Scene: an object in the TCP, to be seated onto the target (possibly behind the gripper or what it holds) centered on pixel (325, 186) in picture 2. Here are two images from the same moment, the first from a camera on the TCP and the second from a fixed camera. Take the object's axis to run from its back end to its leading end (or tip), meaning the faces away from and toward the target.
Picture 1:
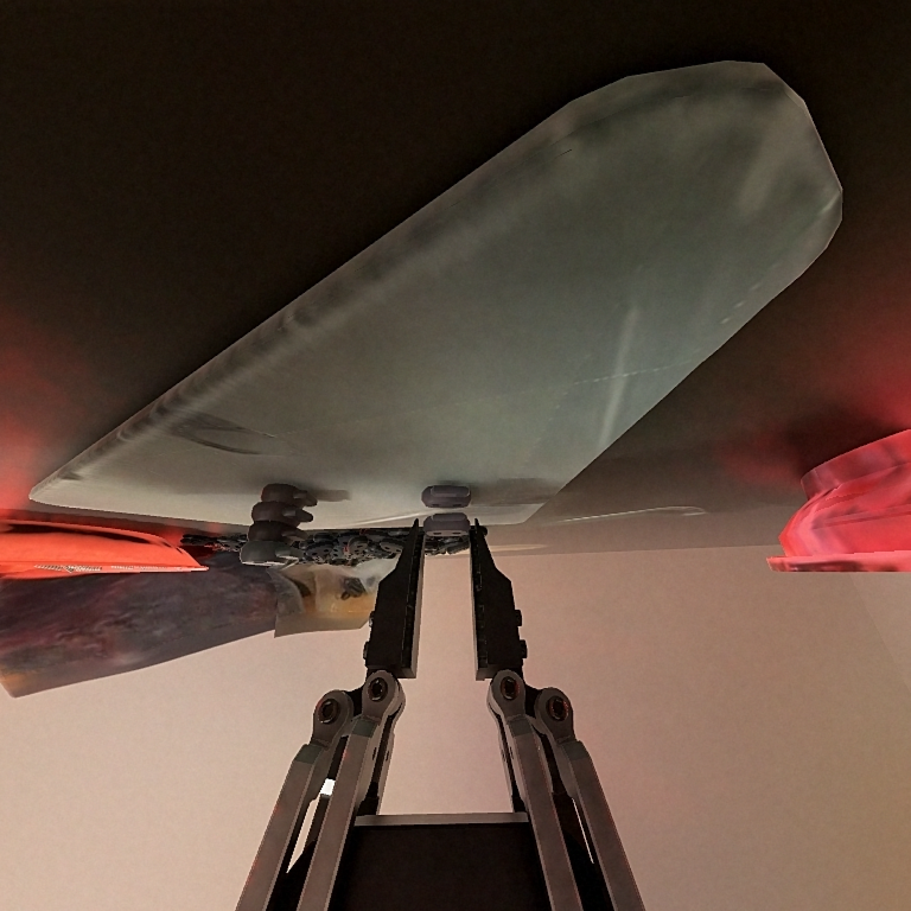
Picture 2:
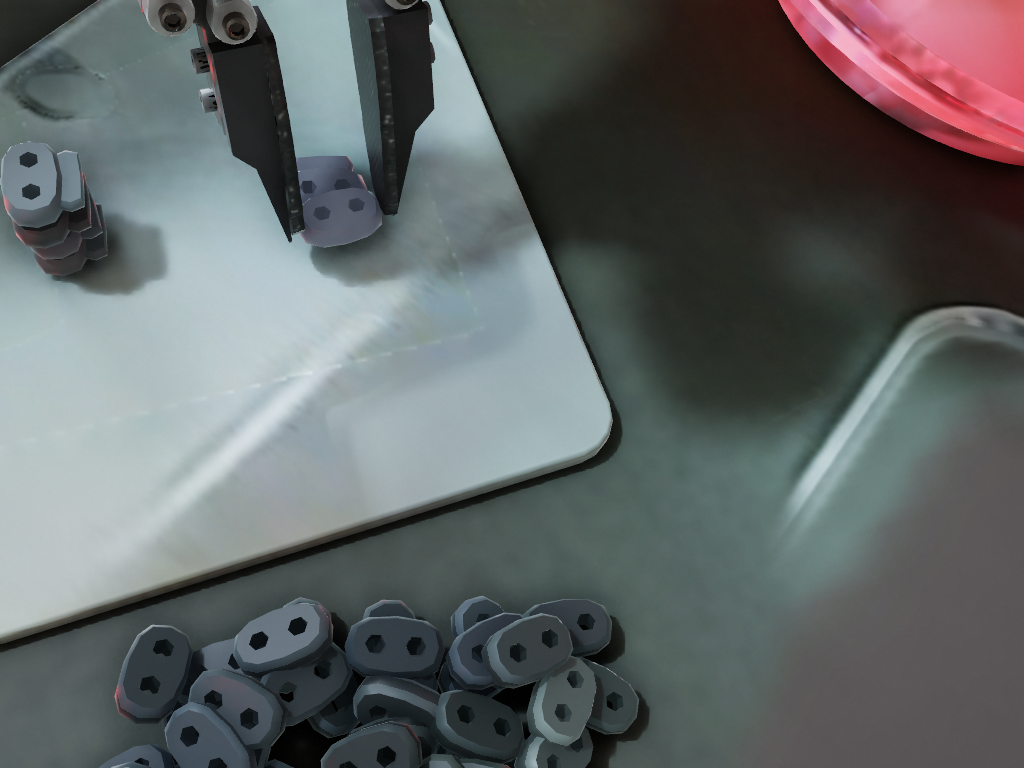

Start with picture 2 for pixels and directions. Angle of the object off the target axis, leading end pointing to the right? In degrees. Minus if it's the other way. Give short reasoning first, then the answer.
Leading end at (339, 225)
10 mm back along its center line: (338, 202)
If it were straight, that would be at (340, 204)
The difference has a component of 1.6 px to the left
At about 4.01 px/mm, that's 1.6 / 4.01 = 0.4 mm
Its back end leans asin(0.4 / 10) = 2° that way, so its leading end points to the right
So: 2
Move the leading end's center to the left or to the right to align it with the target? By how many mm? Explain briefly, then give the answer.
Leading end at (339, 225), target at (325, 186)
Gap along the axis ≈ 2.8 mm
Pushed straight on, it lands at (339, 231)
Its miss has a component of 15.6 px to the right
Scale that way ≈ 3.84 px/mm
Offset = 15.6 / 3.84 = 4.1 mm
So: Left, 4.1 mm
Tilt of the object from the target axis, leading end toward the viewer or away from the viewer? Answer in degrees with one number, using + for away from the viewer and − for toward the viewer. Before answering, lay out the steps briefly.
Leading end at (339, 225)
10 mm back along its center line: (338, 202)
If it were straight, that would be at (340, 204)
The difference has a component of 2.4 px away from the viewer
At about 3.38 px/mm, that's 2.4 / 3.38 = 0.7 mm
Its back end leans asin(0.7 / 10) = 4° that way, so its leading end points toward the viewer
So: -4
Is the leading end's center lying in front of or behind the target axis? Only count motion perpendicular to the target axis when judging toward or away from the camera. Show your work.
Picture 2: leading end at (339, 225), target at (325, 186)
Picture 1: leading end at (446, 518), target at (446, 505)
Let g be the gap along the axis, d the offset away from picture 2's camera, and s the offset to the right in picture 2
s ≈ 4.1 mm
In picture 2 it looks -10.0 mm out along the axis: 0.55 g + 0.84 d - 0.01 s = -10.0
In picture 1 it looks 6.2 mm out along the axis: 0.97 g - 0.23 d + 0.07 s = 6.2
Solving: g = 2.8 mm, d = -13.7 mm
So: In front
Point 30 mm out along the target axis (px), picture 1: (448, 579)
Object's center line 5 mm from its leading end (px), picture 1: (446, 528)
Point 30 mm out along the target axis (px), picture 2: (326, 117)
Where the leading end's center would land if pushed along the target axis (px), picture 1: (446, 512)
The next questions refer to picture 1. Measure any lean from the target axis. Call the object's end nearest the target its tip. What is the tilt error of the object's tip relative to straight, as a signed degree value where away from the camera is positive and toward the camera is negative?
+5°
